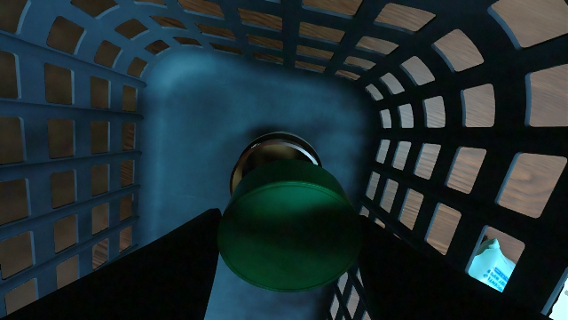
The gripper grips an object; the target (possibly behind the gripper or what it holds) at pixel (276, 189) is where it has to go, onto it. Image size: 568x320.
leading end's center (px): (288, 213)
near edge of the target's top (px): (280, 141)
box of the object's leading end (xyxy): [230, 159, 346, 255]
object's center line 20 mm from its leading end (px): (289, 240)
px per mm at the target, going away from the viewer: 1.5
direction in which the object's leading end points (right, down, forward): [0.00, -0.36, 0.93]
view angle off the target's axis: 21°
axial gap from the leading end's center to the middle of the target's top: 8.0 mm
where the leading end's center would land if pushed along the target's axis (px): (288, 207)
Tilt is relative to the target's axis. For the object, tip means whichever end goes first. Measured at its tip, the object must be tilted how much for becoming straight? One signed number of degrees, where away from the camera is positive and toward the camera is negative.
+10°
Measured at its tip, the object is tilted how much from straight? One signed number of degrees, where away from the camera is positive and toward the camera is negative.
-10°
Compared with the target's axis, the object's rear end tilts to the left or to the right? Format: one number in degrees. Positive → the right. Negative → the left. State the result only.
3
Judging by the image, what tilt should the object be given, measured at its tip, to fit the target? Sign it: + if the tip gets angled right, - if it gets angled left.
3°
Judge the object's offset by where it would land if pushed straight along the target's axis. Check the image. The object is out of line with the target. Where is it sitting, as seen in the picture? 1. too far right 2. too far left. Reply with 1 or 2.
1
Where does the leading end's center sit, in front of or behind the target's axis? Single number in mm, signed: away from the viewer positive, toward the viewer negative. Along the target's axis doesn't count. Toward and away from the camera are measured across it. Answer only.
10.9
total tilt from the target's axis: 10°
